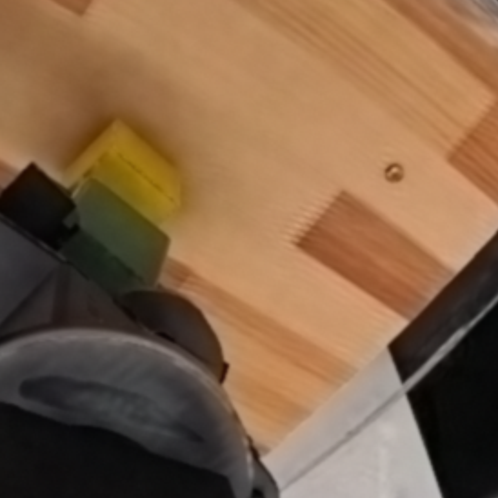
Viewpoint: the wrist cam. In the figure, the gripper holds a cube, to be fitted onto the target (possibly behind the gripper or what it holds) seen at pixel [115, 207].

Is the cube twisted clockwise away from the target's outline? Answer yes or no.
No
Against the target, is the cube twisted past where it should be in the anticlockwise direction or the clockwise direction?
anticlockwise
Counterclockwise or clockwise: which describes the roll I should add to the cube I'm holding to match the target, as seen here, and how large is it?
Clockwise, 6°.
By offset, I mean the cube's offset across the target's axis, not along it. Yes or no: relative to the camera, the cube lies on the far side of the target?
No
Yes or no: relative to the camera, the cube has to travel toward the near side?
No
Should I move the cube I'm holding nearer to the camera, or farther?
I should move it farther.
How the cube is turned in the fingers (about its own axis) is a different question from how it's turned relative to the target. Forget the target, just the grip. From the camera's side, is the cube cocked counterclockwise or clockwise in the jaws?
counterclockwise
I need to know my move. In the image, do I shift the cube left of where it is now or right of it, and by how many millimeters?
Right of it, 2.8 mm
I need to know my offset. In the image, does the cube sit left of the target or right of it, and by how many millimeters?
Left of it, 2.8 mm
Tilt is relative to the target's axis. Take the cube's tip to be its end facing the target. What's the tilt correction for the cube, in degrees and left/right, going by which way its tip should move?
9° left
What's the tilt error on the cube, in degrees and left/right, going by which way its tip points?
9° right
